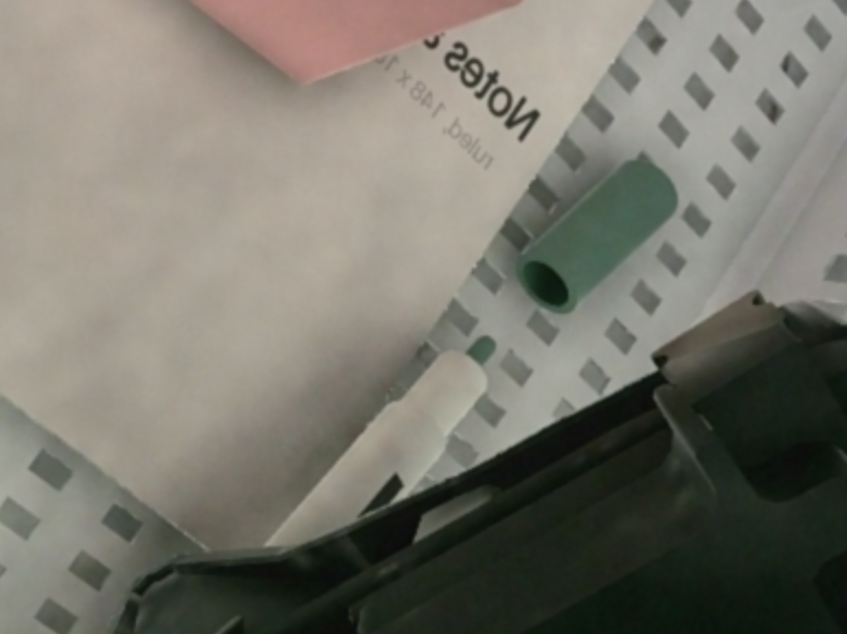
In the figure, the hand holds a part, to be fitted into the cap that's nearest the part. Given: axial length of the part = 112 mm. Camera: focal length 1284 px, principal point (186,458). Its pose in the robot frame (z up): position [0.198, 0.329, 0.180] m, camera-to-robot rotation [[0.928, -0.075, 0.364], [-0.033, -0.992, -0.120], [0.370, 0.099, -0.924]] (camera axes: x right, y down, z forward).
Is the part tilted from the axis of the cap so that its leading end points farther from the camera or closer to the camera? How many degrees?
Farther, 6°
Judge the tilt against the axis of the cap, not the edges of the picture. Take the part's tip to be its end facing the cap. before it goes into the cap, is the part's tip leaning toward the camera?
no
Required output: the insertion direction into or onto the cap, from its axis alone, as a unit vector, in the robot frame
[0.81, 0.58, -0.04]
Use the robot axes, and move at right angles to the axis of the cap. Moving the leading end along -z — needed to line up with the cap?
Yes
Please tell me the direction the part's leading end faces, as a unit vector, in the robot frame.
[0.78, 0.61, -0.17]
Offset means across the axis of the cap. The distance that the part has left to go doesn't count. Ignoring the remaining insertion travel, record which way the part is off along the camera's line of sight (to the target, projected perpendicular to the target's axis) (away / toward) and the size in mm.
Toward, 1 mm
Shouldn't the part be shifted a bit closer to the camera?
No
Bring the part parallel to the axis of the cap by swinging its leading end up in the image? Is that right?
No
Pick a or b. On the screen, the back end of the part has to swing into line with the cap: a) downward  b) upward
b
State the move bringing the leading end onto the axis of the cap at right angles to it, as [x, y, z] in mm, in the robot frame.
[0.0, -0.1, -1.5]
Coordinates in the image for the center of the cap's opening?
(545,283)
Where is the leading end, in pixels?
(490,340)
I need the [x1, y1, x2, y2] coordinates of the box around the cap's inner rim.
[523, 260, 568, 306]
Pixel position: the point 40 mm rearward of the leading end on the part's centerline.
(357,496)
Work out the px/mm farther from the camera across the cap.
3.0
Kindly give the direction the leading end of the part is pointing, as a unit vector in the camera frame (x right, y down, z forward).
[0.64, -0.68, 0.37]
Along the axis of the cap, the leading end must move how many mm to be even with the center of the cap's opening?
17 mm
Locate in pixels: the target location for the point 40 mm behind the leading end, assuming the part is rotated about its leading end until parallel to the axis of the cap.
(333,486)
